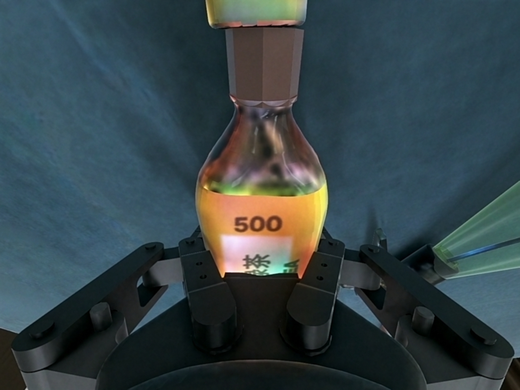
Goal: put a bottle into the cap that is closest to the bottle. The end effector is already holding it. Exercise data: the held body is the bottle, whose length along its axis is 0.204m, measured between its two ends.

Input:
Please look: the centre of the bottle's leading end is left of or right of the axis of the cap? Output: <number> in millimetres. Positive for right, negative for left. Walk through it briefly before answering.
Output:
Leading end at (264, 29), cap at (257, 27)
Gap along the axis ≈ 0.7 mm
Pushed straight in, it lands at (264, 26)
Its miss has a component of 7.1 px right
Scale that way ≈ 2.86 px/mm
Offset = 7.1 / 2.86 = 2.5 mm
Answer: 2.5
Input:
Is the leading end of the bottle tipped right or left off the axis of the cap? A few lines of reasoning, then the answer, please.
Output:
Leading end at (264, 29)
50 mm back along its center line: (262, 158)
If it were straight, that would be at (265, 157)
The difference has a component of 3.5 px left
At about 2.02 px/mm, that's 3.5 / 2.02 = 1.7 mm
Its tail end leans asin(1.7 / 50) = 2° that way, so its leading end points right
Answer: right
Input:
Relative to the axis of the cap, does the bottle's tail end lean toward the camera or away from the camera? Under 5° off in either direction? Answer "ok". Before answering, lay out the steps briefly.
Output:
If it were straight, the bottle would be seen about 89° from end-on
It's seen about 88° from end-on
Its tail end leans 89 - 88 = 1° toward the camera, so its leading end points away from the camera
Answer: ok
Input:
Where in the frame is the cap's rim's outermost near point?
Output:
(256, 25)
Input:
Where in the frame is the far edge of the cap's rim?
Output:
(257, 28)
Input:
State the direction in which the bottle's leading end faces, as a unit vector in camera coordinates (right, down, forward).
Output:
[0.01, -0.81, -0.59]
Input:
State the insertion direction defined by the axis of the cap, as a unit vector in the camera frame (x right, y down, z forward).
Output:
[-0.03, -0.80, -0.60]
